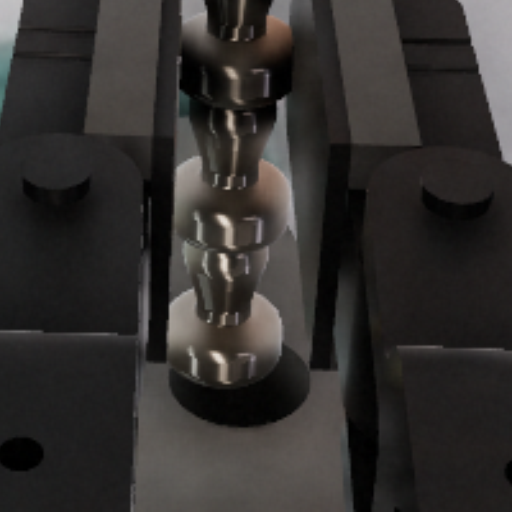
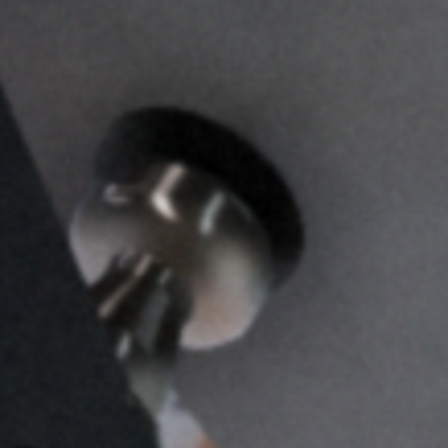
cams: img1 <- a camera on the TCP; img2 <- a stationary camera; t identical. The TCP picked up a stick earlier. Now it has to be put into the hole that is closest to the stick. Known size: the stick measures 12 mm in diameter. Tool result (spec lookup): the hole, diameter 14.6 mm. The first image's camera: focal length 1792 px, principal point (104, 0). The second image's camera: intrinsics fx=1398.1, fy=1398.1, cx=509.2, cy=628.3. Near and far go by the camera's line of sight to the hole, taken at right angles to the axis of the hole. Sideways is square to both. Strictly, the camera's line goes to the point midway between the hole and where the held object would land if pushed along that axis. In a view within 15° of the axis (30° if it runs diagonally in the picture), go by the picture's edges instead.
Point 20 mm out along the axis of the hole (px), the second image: (56, 417)
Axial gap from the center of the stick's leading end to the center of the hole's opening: 3.9 mm
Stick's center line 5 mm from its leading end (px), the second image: (158, 278)
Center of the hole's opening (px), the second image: (198, 208)
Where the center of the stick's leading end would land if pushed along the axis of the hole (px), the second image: (217, 188)
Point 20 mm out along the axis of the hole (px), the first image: (242, 219)
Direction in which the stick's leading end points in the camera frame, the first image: [-0.01, 0.90, 0.44]
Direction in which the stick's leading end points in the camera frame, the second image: [0.30, -0.80, 0.52]
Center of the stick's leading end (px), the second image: (192, 225)

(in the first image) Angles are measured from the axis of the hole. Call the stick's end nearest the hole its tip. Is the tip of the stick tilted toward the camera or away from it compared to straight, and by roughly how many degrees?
Toward the camera, 3°

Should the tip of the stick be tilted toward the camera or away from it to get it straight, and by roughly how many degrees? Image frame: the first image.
Away from the camera, 3°

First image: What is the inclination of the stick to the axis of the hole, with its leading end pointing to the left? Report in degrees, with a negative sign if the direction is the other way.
2

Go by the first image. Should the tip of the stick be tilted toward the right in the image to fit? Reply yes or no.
yes
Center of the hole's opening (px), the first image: (239, 378)
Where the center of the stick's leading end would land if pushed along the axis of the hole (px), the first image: (220, 388)
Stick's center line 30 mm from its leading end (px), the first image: (233, 98)

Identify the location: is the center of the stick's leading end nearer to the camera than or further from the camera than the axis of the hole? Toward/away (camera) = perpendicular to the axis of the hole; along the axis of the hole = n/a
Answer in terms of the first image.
Nearer
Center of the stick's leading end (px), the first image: (221, 358)
